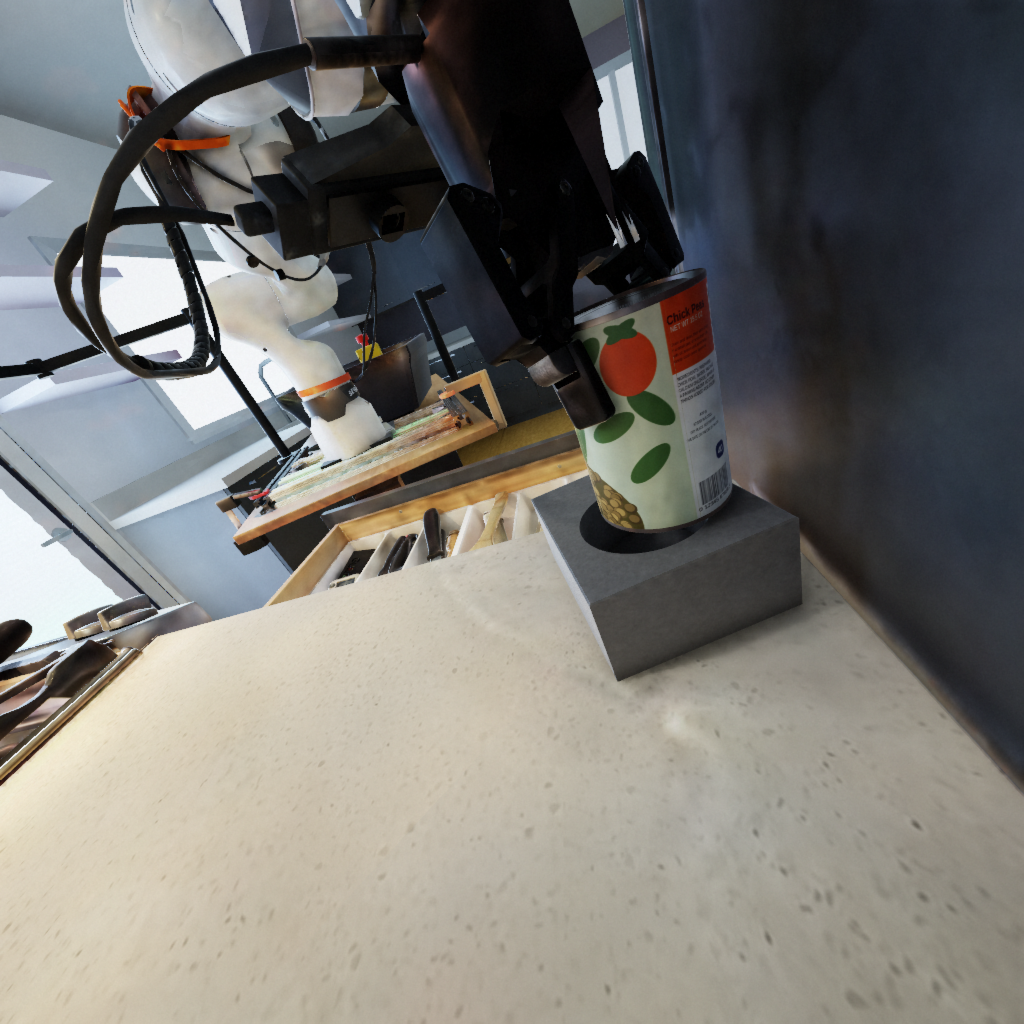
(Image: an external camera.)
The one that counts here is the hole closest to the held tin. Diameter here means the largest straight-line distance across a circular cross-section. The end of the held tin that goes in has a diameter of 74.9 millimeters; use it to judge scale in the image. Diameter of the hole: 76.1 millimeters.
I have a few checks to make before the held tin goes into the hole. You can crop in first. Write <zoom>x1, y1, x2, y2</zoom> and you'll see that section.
<zoom>440, 280, 810, 650</zoom>
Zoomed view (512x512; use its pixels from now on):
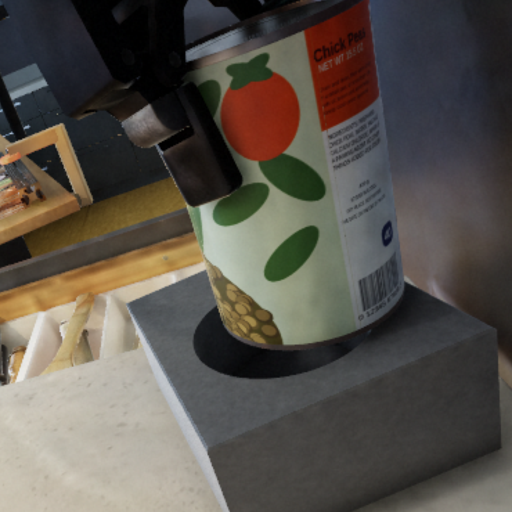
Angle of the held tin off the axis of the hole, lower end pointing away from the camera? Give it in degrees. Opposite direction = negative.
0
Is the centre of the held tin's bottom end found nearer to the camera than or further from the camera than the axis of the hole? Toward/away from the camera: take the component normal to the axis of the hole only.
further
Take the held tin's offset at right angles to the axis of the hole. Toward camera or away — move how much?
9 mm toward the camera.
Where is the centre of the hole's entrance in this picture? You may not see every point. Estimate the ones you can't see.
(278, 322)
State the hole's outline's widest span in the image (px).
186
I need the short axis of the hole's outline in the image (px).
96
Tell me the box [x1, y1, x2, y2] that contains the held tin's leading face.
[222, 256, 404, 351]
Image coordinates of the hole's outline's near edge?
(288, 376)
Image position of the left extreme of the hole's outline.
(192, 340)
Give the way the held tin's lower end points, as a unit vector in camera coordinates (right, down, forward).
[0.35, 0.82, 0.45]
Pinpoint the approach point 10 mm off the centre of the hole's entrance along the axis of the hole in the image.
(273, 303)
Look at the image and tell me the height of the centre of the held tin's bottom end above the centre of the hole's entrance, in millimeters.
3
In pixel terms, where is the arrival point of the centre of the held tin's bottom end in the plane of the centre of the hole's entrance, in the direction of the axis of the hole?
(308, 304)
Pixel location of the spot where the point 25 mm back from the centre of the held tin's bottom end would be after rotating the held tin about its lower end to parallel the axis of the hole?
(296, 249)
